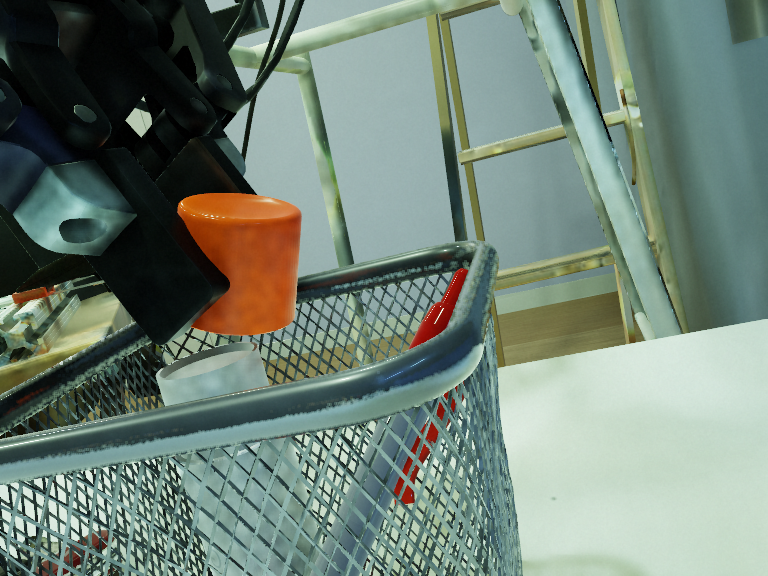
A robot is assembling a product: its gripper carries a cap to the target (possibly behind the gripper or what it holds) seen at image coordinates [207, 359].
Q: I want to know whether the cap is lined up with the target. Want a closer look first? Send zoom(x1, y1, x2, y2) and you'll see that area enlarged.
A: zoom(110, 150, 370, 410)
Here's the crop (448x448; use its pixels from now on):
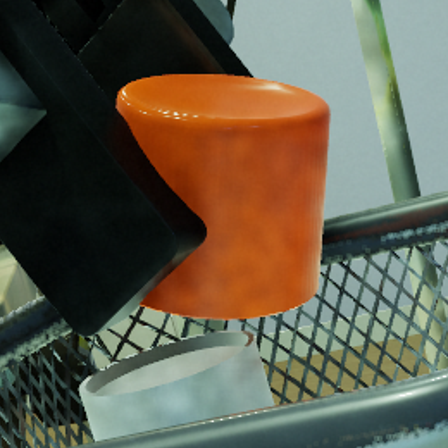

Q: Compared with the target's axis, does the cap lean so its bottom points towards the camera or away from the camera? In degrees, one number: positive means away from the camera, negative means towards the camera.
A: 13.3
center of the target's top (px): (167, 360)
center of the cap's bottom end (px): (216, 280)
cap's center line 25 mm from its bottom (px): (225, 97)
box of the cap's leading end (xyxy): [110, 245, 318, 320]
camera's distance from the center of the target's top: 17.8 cm
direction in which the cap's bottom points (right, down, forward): [-0.11, 0.94, 0.32]
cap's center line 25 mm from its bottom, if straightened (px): (161, 98)
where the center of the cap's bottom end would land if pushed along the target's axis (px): (234, 339)
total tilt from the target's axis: 21.9°
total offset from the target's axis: 9.1 mm
